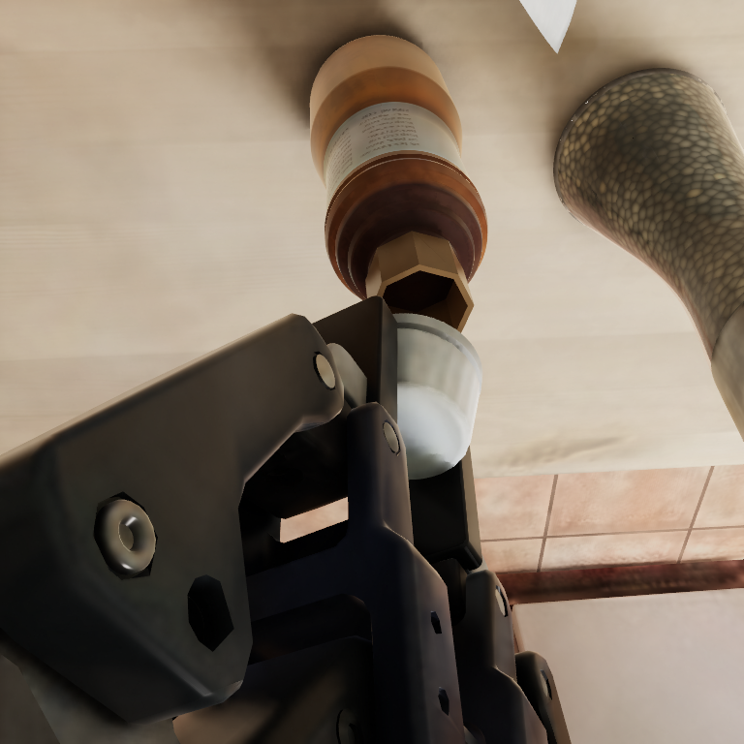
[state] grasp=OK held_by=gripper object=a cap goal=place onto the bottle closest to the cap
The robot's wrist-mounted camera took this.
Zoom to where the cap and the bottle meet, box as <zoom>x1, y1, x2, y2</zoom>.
<zoom>310, 190, 550, 430</zoom>
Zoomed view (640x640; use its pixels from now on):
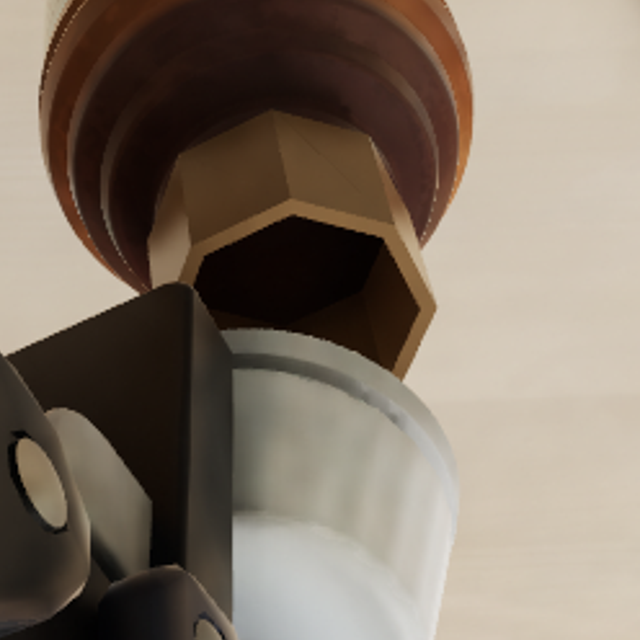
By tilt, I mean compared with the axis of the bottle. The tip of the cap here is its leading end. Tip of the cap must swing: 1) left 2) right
1
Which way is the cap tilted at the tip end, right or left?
Right
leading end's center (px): [268, 479]
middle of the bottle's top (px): [297, 321]
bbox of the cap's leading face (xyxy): [83, 326, 460, 614]
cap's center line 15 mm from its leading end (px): [241, 610]
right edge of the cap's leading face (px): [459, 474]
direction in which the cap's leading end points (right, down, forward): [0.17, -0.65, 0.74]
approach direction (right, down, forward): [-0.06, -0.61, 0.79]
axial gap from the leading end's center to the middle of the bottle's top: 22 mm
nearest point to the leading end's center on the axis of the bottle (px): [328, 475]
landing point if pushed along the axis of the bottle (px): [243, 324]
